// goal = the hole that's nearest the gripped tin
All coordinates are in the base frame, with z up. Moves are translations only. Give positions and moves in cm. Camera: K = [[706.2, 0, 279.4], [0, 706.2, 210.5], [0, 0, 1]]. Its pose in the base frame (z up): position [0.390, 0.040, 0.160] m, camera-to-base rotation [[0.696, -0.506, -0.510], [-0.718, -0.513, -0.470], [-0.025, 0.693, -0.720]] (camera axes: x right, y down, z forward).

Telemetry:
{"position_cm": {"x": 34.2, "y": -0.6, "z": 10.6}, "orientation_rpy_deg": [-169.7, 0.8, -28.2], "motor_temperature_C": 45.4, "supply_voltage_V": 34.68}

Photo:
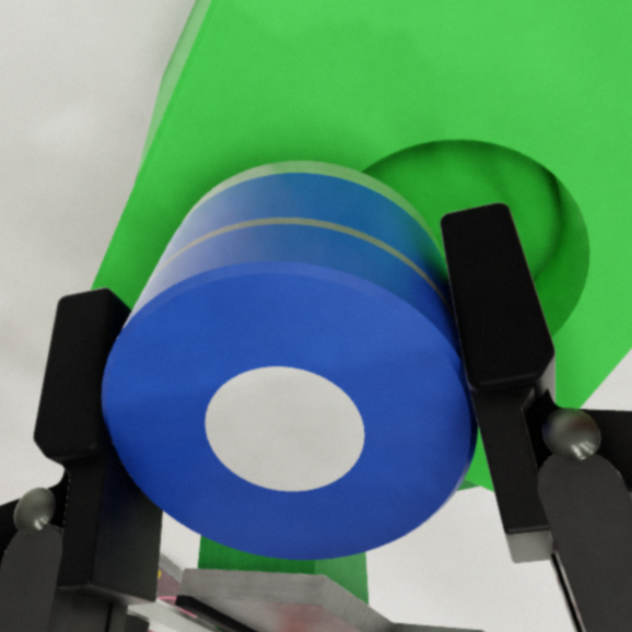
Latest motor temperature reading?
45.4 C
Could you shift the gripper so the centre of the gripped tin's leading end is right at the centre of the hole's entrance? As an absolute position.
{"x": 35.0, "y": -3.1, "z": 9.1}
